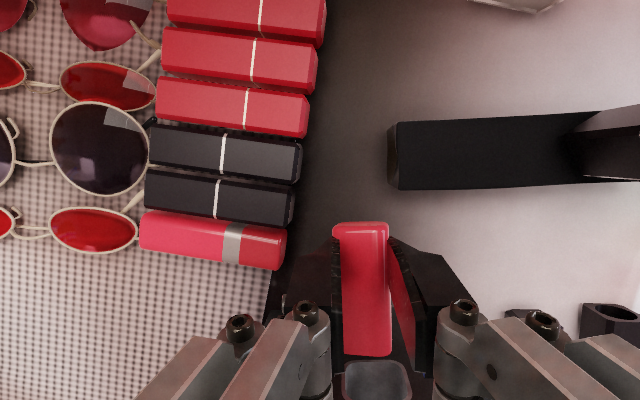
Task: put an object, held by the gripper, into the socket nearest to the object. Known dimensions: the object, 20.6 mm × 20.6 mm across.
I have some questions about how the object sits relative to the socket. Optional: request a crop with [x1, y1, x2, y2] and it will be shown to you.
[260, 150, 510, 400]
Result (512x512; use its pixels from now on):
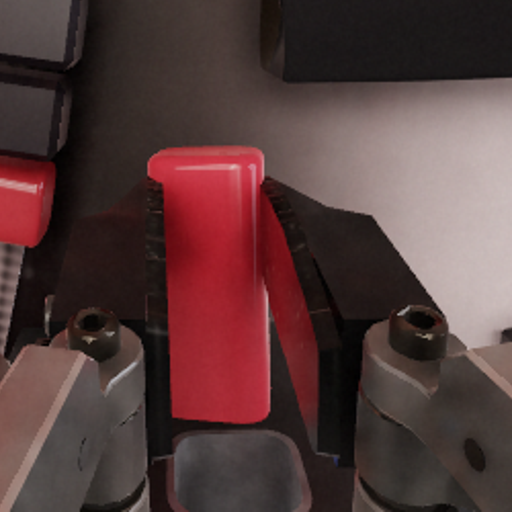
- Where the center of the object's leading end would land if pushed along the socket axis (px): [217, 470]
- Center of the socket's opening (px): [235, 471]
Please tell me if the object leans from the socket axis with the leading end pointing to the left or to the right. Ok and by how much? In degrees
Left, 1°
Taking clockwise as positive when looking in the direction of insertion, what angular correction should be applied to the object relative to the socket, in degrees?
-9°
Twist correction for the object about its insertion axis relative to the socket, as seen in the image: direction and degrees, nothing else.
counterclockwise 9°
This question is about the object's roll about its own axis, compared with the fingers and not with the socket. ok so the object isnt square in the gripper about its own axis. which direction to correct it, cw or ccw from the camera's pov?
ccw
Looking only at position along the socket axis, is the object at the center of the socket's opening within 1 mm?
No
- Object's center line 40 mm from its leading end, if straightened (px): [205, 187]
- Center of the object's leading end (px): [214, 394]
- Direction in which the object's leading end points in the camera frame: [0.03, 1.00, 0.02]
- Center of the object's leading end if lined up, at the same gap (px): [232, 394]
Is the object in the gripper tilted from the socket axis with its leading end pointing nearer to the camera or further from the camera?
Nearer
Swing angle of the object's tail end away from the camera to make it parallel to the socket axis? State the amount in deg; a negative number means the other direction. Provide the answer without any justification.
-6
